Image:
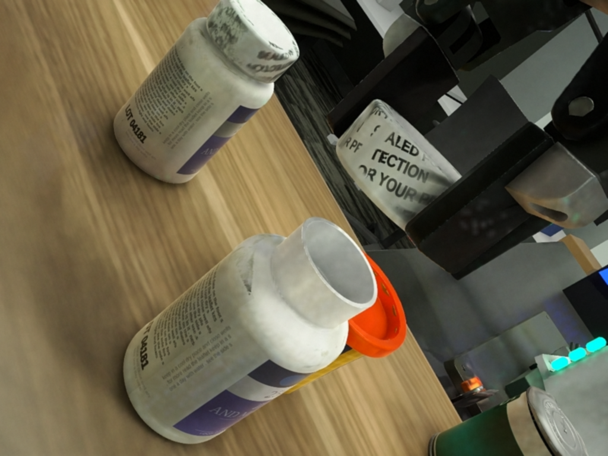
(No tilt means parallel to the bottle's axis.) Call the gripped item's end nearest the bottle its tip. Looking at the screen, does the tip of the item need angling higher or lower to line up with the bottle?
Higher

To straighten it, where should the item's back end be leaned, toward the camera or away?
It should be leaned toward the camera.

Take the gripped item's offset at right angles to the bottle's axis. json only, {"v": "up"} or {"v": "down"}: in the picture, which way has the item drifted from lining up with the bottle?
{"v": "up"}

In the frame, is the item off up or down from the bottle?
up
